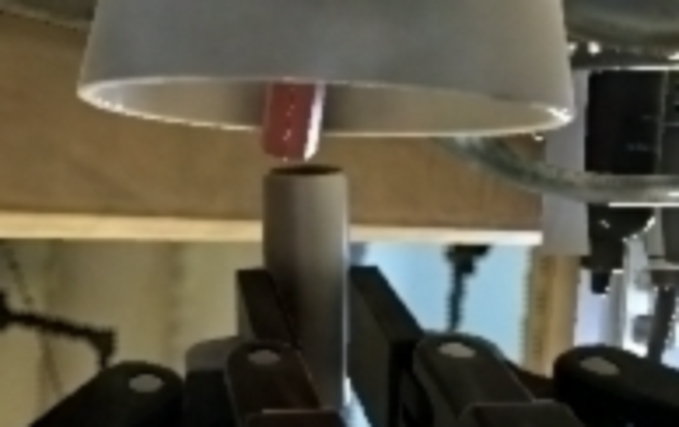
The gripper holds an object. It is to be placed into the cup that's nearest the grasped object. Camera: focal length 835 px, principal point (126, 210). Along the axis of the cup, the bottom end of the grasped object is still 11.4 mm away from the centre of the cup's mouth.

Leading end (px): (304, 170)
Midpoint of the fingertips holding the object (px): (302, 313)
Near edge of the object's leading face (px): (305, 176)
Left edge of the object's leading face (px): (261, 170)
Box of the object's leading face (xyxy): [261, 164, 349, 176]
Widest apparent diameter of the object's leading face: 88 px
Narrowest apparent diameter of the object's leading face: 11 px
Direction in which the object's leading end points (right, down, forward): [-0.05, -0.98, -0.17]
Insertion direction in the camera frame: [0.07, -1.00, -0.02]
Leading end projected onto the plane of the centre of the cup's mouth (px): (309, 112)

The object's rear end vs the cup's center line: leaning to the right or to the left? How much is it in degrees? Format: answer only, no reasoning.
Right, 4°

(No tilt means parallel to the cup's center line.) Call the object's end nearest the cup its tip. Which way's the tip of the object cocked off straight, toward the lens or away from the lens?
Toward

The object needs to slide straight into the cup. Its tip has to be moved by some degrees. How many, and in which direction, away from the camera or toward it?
10 degrees, away from the camera.

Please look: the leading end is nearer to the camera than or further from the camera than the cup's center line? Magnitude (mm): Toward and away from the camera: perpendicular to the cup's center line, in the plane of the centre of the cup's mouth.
Unclear from this view: somewhere between 12.0 mm nearer and 15.0 mm further. I'd look again from closer, or from another side.
